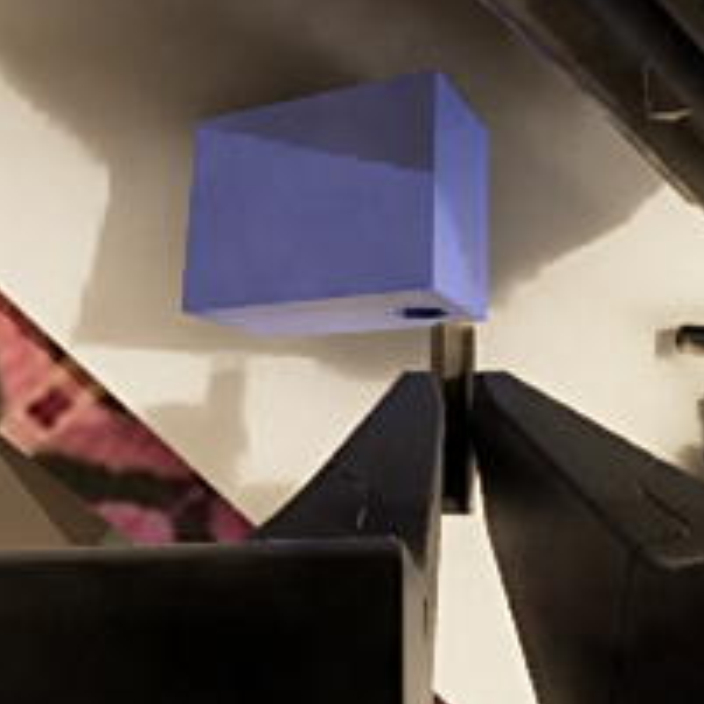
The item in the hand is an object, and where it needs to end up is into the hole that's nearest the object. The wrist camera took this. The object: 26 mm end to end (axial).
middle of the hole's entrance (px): (420, 313)
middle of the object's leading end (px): (452, 325)
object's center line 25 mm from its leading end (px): (452, 507)
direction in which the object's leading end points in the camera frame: [0.02, -0.98, 0.18]
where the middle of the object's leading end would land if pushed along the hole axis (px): (453, 306)
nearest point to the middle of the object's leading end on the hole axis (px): (420, 330)

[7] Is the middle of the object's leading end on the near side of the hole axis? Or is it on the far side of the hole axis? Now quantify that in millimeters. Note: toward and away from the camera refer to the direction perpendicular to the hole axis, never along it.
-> Can't tell exactly from this view: somewhere between 12.0 mm to the near side and 2.0 mm to the near side. I'd look again from closer, or from another side.

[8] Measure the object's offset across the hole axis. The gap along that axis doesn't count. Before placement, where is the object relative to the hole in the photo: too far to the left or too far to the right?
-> It's too far to the right.

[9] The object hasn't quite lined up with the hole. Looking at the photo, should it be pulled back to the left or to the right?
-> It should be pulled back to the left.
